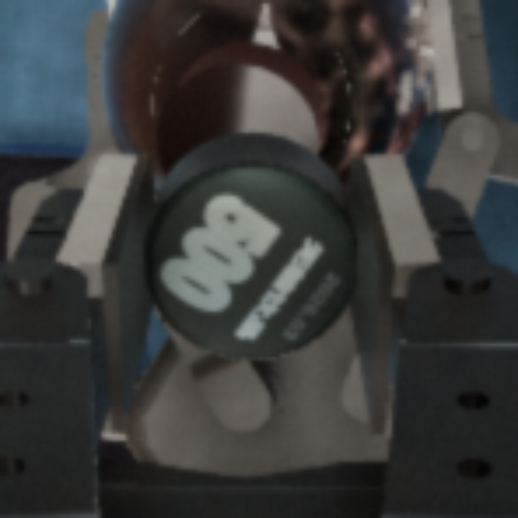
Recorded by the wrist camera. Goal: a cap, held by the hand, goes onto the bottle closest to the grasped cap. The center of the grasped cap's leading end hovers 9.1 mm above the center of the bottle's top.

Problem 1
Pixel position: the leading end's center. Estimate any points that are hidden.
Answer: [251, 226]
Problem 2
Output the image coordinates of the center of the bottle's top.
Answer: [236, 143]
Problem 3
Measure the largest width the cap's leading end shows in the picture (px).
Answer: 198 px
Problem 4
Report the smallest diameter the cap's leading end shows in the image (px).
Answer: 182 px
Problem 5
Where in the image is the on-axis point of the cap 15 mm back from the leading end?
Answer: [250, 266]
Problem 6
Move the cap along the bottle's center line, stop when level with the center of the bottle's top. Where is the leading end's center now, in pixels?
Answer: [257, 206]
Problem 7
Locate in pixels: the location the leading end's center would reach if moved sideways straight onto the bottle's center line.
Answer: [229, 160]
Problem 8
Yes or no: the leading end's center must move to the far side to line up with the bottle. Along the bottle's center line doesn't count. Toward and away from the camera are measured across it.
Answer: No
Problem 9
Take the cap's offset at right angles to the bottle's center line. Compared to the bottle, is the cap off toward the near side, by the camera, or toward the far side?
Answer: Toward the far side, 8.3 mm.
